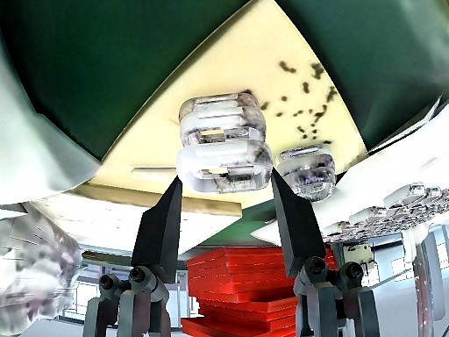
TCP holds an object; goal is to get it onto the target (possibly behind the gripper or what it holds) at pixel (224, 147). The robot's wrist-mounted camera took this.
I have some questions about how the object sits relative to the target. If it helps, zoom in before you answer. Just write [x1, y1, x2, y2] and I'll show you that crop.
[130, 60, 290, 220]
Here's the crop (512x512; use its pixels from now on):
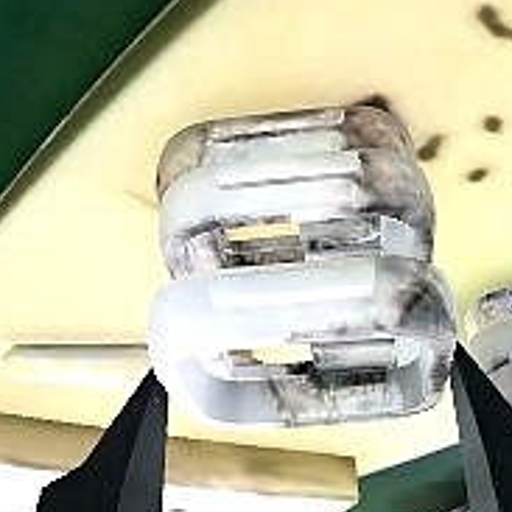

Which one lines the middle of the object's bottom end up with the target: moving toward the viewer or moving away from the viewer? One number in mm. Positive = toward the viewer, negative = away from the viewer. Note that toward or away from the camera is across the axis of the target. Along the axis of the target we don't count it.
-0.9

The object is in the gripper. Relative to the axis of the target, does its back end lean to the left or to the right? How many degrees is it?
0°

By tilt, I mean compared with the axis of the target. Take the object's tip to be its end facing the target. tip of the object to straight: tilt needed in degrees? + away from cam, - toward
+4°

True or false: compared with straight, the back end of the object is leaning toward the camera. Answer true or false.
false

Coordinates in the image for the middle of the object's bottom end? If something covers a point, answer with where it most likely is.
(305, 326)

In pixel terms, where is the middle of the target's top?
(302, 281)

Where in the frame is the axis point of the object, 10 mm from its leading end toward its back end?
(307, 379)

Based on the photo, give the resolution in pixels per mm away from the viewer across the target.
3.1

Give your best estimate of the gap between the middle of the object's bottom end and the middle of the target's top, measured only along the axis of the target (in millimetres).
10.2 mm

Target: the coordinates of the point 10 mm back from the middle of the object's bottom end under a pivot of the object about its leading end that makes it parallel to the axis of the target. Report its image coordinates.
(308, 377)

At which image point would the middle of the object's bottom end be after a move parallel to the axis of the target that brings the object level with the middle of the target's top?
(302, 278)
